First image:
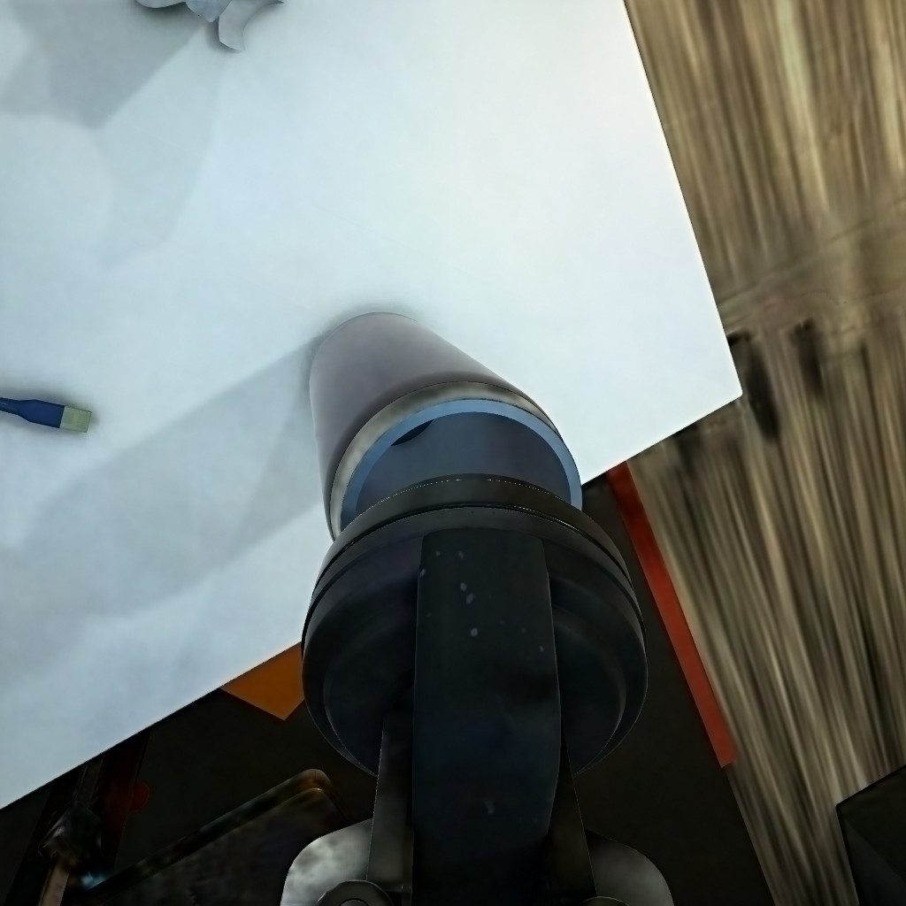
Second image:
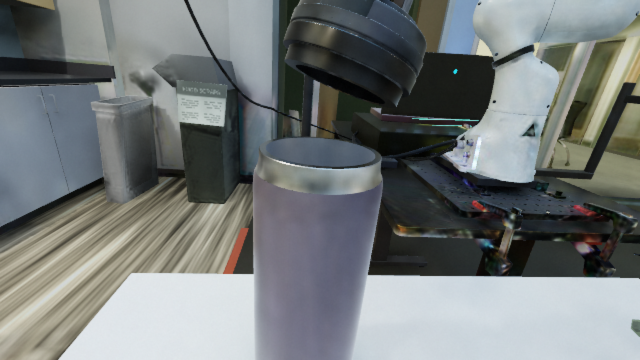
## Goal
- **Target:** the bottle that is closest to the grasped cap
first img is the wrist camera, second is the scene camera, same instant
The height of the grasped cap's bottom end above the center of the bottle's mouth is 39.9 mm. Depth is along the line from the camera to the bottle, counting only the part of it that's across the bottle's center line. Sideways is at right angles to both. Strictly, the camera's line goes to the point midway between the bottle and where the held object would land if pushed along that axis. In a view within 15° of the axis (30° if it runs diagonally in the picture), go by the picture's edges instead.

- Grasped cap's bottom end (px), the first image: [472, 588]
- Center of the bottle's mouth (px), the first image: [466, 520]
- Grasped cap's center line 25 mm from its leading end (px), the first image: [473, 664]
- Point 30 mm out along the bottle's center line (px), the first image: [493, 564]
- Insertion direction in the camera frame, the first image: [-0.23, -0.30, 0.93]
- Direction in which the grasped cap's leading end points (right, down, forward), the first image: [0.01, -0.50, 0.86]
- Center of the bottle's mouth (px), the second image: [320, 149]
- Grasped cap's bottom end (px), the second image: [340, 85]
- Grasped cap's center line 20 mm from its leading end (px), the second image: [354, 51]
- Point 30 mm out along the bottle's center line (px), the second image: [324, 101]
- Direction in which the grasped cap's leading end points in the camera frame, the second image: [-0.37, 0.90, 0.23]
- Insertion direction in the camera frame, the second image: [-0.08, 0.93, 0.35]
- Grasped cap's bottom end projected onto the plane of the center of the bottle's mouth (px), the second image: [333, 151]
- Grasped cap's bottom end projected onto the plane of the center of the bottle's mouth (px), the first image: [439, 525]
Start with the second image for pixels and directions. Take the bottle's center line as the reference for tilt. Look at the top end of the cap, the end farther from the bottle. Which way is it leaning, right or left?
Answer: Right
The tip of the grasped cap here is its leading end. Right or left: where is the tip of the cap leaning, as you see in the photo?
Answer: left
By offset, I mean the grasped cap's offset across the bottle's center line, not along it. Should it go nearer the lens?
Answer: No
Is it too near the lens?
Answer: Yes
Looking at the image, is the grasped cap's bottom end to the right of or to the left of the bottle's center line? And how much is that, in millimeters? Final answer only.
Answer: 8.5 mm right
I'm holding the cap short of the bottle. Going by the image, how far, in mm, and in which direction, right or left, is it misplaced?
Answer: 8.5 mm, right
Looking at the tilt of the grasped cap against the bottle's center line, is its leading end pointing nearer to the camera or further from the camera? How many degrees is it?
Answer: 7° nearer
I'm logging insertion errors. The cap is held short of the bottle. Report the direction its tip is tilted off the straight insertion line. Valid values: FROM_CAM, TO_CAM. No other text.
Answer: TO_CAM
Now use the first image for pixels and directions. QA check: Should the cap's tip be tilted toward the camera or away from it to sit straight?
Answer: The tip should be tilted 5° away from the camera.
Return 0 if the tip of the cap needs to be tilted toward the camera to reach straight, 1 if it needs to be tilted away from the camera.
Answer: 1
